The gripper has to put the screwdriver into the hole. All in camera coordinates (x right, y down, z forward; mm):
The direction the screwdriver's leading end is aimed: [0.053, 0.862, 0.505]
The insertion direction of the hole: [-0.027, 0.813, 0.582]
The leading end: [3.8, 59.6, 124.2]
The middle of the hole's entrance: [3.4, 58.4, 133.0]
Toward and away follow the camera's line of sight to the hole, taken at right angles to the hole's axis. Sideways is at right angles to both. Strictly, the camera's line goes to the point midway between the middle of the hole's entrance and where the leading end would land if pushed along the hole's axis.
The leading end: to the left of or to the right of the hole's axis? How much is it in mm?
Right, 1 mm
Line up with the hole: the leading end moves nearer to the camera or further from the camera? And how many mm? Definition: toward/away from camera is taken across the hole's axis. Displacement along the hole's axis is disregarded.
Further, 8 mm
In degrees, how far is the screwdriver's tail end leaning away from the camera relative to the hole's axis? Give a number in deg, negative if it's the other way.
5
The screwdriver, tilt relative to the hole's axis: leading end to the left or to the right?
Right
